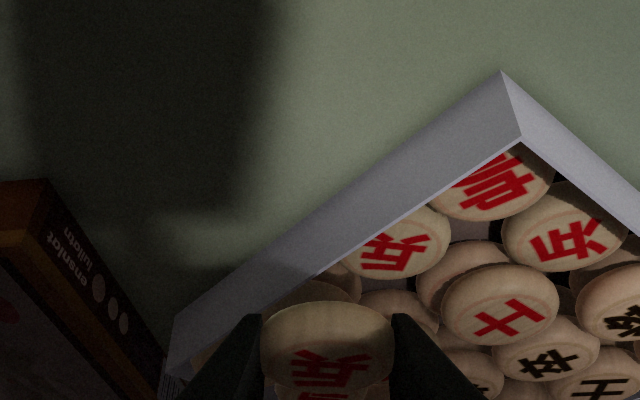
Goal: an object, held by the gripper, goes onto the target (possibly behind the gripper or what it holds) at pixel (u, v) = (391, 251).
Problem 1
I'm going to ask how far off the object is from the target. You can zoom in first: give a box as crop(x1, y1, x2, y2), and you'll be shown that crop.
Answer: crop(130, 20, 510, 400)
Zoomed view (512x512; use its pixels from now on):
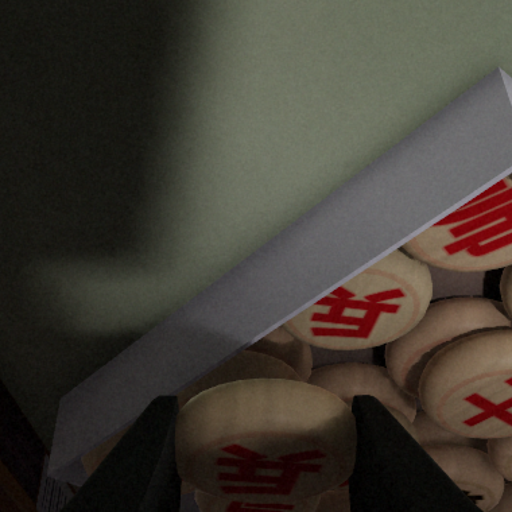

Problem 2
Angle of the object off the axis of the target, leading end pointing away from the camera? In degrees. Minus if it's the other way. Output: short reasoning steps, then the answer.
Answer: If it were straight, the object would be seen about 61° from end-on
It's seen about 61° from end-on
Its back end leans 61 - 61 = 0°
So: 0

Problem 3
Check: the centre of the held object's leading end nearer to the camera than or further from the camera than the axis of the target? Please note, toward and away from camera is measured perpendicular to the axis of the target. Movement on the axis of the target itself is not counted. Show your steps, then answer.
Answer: Leading end at (264, 418), target at (351, 312)
Gap along the axis ≈ 21.0 mm
Pushed straight on, it lands at (263, 300)
Its miss has a component of 16.5 px nearer to the camera
Scale that way ≈ 3.73 px/mm
Offset = 16.5 / 3.73 = 4.4 mm
So: nearer
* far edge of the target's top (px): (351, 355)
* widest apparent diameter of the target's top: 154 px
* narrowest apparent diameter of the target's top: 91 px
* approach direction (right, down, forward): [0.00, -0.75, 0.66]
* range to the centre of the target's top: 13.4 cm
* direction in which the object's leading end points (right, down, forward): [-0.01, -0.75, 0.66]
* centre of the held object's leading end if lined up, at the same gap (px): (363, 429)
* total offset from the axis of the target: 14.8 mm
